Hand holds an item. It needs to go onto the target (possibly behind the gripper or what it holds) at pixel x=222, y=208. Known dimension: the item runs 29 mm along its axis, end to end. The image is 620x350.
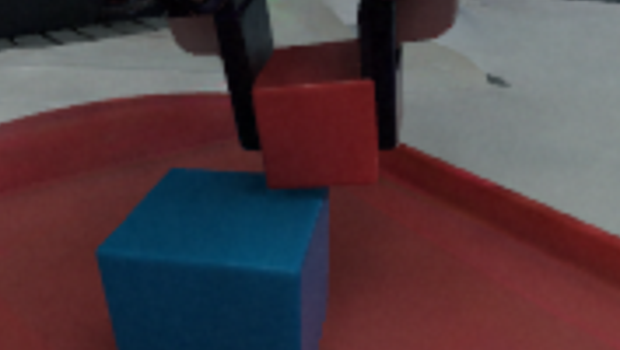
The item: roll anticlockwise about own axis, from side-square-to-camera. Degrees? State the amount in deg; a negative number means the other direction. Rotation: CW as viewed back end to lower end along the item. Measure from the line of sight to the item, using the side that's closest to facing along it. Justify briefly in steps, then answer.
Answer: Across its lower end, its midline runs from (273, 164) to (377, 157)
Square to the camera, that would run from (272, 166) to (376, 155)
So it's rolled about 5° clockwise
=> -5
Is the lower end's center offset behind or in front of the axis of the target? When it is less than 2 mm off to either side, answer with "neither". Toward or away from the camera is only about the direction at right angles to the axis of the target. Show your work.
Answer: Lower end at (324, 161), target at (222, 208)
Gap along the axis ≈ 4.7 mm
Pushed straight on, it lands at (323, 176)
Its miss has a component of 28.1 px away from the viewer
Scale that way ≈ 1.61 px/mm
Offset = 28.1 / 1.61 = 17.5 mm
=> behind
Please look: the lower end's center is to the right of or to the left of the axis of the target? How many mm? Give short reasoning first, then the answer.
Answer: Lower end at (324, 161), target at (222, 208)
Gap along the axis ≈ 4.7 mm
Pushed straight on, it lands at (323, 176)
Its miss has a component of 102.5 px to the right
Scale that way ≈ 3.64 px/mm
Offset = 102.5 / 3.64 = 28.2 mm
=> right, 28.2 mm
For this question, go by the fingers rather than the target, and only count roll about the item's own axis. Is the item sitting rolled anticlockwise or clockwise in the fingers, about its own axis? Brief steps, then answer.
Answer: Across its lower end, its midline runs from (273, 164) to (377, 157)
Square in the fingers, that would run from (274, 160) to (376, 161)
So it's rolled about 8° anticlockwise
=> anticlockwise
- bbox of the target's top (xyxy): [91, 165, 329, 271]
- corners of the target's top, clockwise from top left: (170, 165), (329, 174), (297, 271), (91, 249)
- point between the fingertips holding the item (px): (322, 132)
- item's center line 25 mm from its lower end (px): (316, 77)
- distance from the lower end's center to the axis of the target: 33.1 mm
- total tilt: 9 deg
